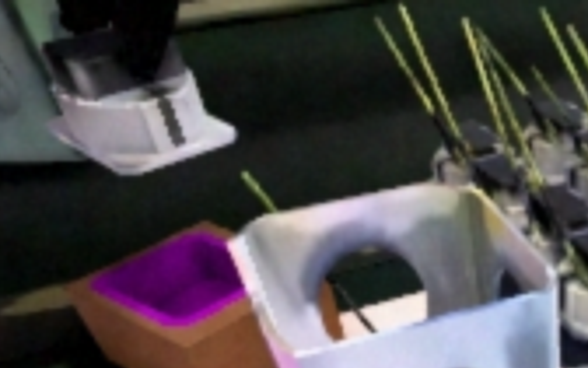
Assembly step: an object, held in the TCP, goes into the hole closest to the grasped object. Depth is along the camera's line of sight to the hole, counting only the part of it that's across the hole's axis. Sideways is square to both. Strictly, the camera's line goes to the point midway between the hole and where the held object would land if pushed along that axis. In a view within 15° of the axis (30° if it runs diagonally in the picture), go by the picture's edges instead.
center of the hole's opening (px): (188, 276)
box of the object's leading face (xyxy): [44, 98, 245, 183]
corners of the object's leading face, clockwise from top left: (44, 133), (160, 98), (245, 142), (129, 183)
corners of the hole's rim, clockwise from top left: (99, 283), (195, 236), (275, 270), (180, 322)
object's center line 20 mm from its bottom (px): (117, 65)
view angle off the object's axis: 71°
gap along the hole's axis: 4.4 cm
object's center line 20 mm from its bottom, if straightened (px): (113, 64)
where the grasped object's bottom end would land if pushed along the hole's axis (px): (203, 268)
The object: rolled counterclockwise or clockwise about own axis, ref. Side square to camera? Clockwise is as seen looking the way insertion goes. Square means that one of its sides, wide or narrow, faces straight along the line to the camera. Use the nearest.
counterclockwise
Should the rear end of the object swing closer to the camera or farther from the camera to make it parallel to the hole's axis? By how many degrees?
3° farther
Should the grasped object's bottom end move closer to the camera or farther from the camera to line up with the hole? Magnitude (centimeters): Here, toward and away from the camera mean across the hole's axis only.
Unclear from this view: somewhere between 0.9 cm closer and 0.4 cm farther. A closer look or another angle would help.
